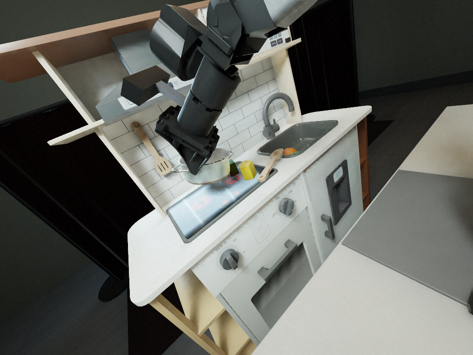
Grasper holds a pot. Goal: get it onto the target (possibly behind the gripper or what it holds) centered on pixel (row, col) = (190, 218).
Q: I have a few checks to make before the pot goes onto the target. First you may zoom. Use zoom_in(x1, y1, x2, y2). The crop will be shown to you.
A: zoom_in(110, 130, 310, 330)
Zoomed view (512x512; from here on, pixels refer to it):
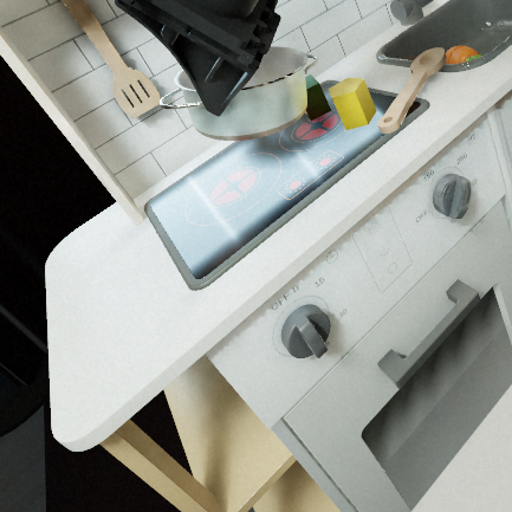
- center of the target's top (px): x=278, y=156
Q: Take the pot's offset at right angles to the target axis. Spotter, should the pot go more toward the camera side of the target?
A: No
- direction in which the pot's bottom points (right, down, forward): [0.12, 0.89, 0.43]
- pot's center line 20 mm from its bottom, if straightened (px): x=243, y=100
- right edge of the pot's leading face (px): x=301, y=105
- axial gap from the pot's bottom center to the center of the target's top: 57.1 mm
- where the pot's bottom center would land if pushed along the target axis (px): x=277, y=162
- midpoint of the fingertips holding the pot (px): x=214, y=109
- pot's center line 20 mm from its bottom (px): x=248, y=98
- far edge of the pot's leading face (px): x=243, y=100
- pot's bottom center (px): x=252, y=117
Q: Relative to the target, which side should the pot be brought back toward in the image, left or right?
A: Right
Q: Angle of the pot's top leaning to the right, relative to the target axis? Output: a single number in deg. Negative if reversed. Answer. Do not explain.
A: 15
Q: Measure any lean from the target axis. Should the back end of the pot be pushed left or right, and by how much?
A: Left, 15°
